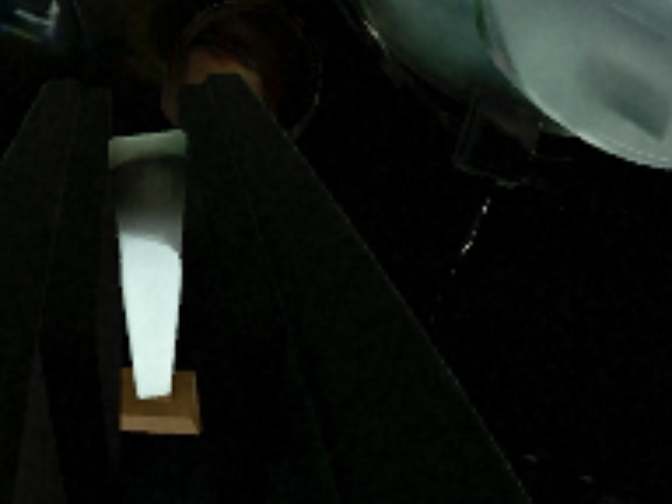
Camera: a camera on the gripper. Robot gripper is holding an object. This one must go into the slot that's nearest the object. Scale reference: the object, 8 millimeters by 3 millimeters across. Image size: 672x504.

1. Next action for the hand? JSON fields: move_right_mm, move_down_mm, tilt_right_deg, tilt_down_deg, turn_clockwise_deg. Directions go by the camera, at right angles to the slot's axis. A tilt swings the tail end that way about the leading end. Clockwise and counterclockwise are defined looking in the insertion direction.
{"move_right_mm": 0.3, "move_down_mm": -0.4, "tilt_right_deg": -7, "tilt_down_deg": 0, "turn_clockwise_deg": 13}
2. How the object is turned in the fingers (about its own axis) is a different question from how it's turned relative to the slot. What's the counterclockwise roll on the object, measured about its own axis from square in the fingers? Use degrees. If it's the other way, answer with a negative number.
5.5
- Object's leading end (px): (153, 390)
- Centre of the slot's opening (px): (156, 390)
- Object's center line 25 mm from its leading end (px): (153, 366)
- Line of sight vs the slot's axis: 13.0°
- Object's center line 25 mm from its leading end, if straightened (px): (138, 367)
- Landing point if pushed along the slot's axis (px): (154, 392)
